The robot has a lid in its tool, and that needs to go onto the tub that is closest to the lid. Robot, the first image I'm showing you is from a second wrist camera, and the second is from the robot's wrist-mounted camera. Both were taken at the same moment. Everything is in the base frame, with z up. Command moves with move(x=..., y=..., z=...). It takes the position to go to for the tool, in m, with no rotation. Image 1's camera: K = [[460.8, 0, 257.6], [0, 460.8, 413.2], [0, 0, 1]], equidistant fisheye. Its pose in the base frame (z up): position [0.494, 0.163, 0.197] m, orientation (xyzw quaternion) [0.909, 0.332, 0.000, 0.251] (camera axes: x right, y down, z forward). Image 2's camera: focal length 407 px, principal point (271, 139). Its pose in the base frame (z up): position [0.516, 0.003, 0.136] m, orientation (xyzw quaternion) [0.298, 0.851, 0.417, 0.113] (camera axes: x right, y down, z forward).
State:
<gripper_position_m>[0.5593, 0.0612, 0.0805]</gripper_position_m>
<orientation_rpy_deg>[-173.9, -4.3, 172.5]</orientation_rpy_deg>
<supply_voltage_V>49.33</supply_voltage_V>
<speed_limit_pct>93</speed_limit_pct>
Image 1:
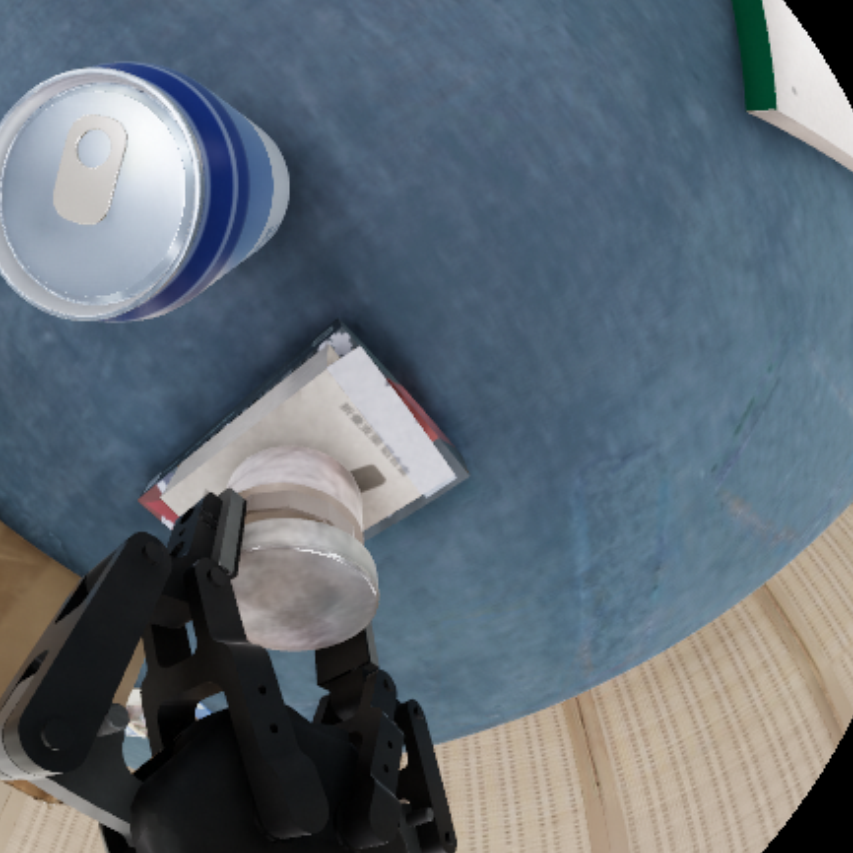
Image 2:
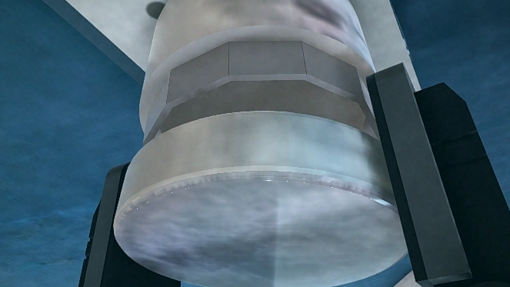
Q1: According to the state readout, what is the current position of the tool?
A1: [0.5593, 0.0612, 0.0805]

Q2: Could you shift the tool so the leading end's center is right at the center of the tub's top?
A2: move(x=0.5573, y=0.0587, z=0.0735)

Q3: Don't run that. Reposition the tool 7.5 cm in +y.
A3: move(x=0.5593, y=0.1362, z=0.0805)
